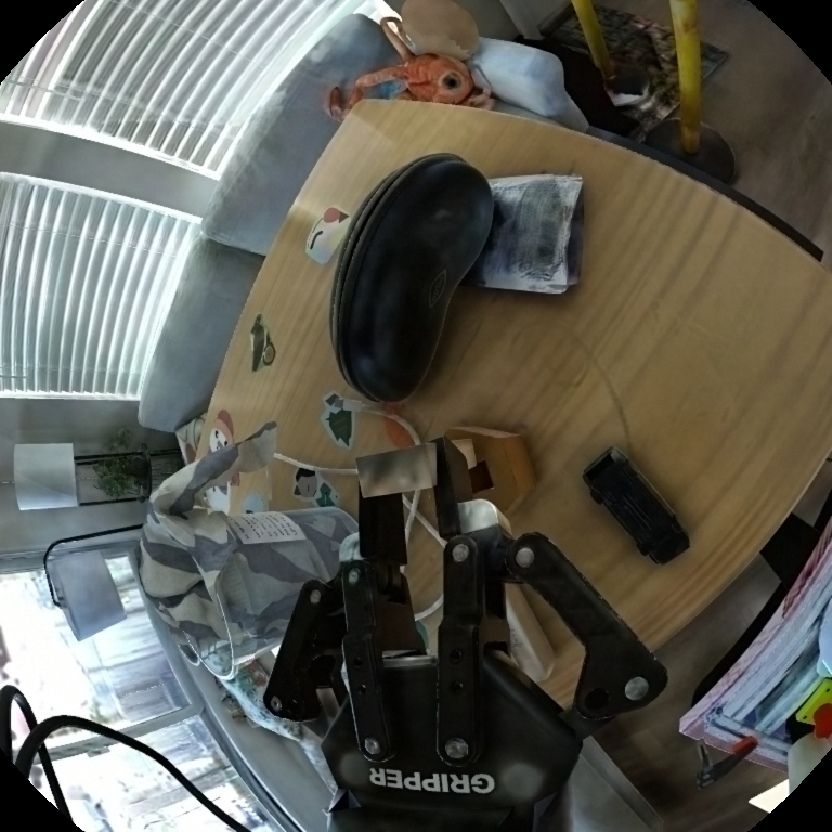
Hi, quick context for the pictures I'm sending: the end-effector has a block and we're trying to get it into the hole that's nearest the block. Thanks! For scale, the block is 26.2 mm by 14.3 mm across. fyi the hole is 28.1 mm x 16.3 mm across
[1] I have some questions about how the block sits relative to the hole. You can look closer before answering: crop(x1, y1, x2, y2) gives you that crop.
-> crop(270, 350, 530, 610)
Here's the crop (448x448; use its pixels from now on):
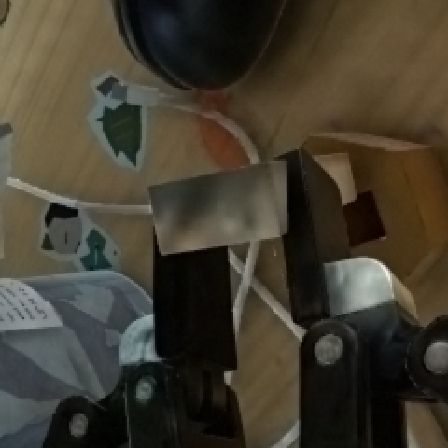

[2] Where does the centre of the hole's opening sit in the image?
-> (339, 225)

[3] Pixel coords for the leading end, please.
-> (311, 183)

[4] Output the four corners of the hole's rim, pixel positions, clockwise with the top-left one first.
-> (295, 213), (370, 187), (387, 238), (310, 261)

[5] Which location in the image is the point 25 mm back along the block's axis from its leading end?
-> (287, 190)

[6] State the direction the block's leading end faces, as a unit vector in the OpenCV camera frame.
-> [0.35, 0.04, 0.94]

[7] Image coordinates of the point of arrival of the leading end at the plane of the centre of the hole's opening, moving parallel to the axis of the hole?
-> (321, 182)

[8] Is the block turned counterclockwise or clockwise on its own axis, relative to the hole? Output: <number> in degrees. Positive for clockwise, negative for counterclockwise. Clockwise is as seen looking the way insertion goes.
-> 8

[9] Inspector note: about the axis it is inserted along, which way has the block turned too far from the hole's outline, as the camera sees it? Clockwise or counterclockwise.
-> clockwise

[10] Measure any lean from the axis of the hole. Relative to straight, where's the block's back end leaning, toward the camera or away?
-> It's leaning toward the camera.

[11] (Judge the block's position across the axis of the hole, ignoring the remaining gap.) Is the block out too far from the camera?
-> Yes

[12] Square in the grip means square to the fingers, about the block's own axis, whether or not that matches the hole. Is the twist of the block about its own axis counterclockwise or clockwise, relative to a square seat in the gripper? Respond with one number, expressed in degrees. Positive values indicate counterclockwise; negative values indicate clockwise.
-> -8
